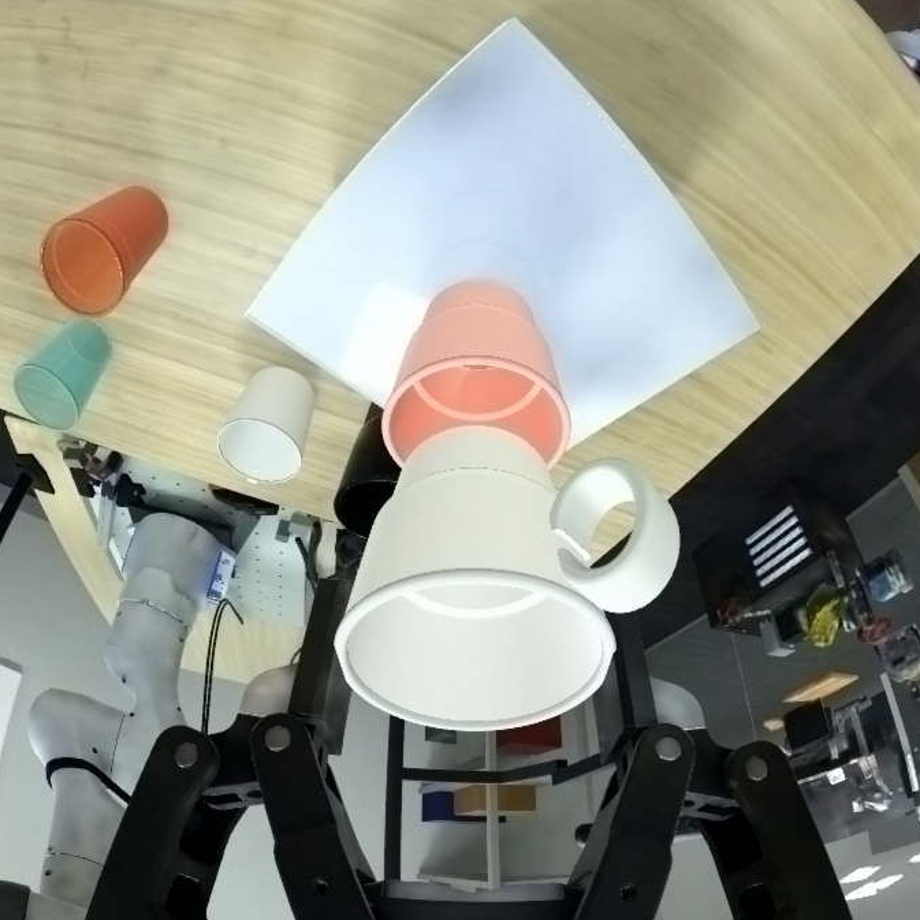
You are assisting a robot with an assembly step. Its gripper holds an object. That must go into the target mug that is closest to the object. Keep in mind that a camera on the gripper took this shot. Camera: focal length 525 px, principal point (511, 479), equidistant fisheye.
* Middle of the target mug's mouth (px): (476, 435)
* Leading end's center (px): (475, 487)
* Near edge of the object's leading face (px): (476, 422)
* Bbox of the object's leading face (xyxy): [400, 422, 550, 541]
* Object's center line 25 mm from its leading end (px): (474, 543)
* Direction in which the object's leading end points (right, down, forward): [-0.05, -0.60, 0.80]
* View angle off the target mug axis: 44 degrees
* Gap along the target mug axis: 18.1 mm
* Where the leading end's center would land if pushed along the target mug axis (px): (475, 446)
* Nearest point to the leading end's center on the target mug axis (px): (475, 477)

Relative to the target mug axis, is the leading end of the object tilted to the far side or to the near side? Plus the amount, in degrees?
12 degrees to the far side

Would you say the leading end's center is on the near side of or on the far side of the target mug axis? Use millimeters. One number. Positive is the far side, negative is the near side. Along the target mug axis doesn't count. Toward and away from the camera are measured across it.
+4.7
